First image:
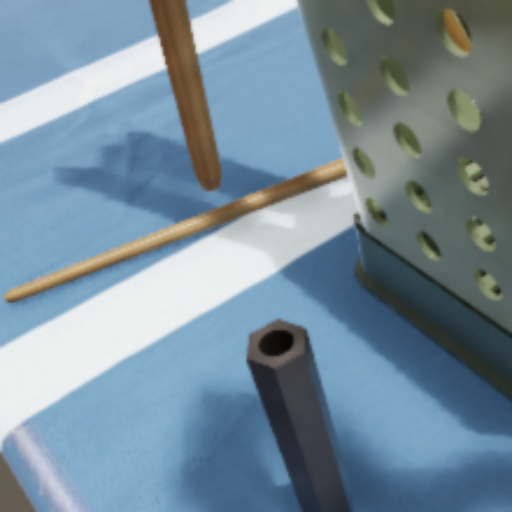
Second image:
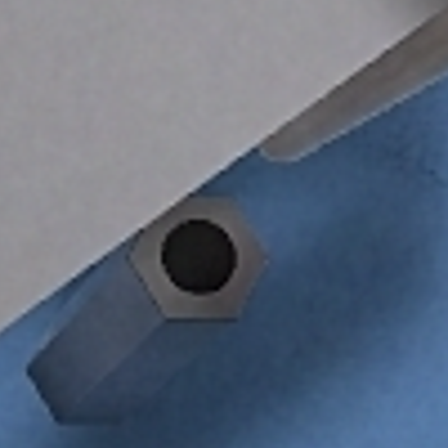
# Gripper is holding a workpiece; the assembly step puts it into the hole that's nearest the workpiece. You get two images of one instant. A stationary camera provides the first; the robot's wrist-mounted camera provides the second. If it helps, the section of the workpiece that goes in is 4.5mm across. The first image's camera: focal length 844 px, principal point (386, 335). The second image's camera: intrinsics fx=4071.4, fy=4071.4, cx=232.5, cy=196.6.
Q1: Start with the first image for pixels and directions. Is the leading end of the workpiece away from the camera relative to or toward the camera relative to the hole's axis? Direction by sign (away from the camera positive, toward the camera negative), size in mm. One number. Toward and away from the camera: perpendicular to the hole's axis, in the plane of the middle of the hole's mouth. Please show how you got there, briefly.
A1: The first image: bottom at (212, 187), hole at (276, 342)
The second image: bottom at (275, 142), hole at (199, 257)
Let g be the gap along the axis, d the offset away from the first image's camera, and s the offset to the right in the first image
s ≈ -1.9 mm
In the first image it looks 23.9 mm out along the axis: 0.71 g + 0.71 d + 0.01 s = 23.9
In the second image it looks 9.9 mm out along the axis: 0.28 g + 0.85 d - 0.44 s = 9.9
Solving: g = 34.3 mm, d = -0.6 mm
Answer: -0.6
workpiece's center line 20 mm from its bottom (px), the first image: (181, 57)
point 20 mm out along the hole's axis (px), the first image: (248, 256)
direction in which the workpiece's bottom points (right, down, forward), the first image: [0.05, 0.70, 0.71]
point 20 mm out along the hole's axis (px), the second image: (249, 205)
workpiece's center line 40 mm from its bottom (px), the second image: (420, 48)
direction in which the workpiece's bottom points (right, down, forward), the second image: [-0.22, 0.14, 0.97]
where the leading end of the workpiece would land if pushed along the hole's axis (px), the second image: (185, 236)
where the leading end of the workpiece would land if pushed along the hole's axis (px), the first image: (266, 348)

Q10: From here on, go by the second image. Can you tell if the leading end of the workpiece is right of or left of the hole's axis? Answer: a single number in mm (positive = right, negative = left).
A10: -1.1
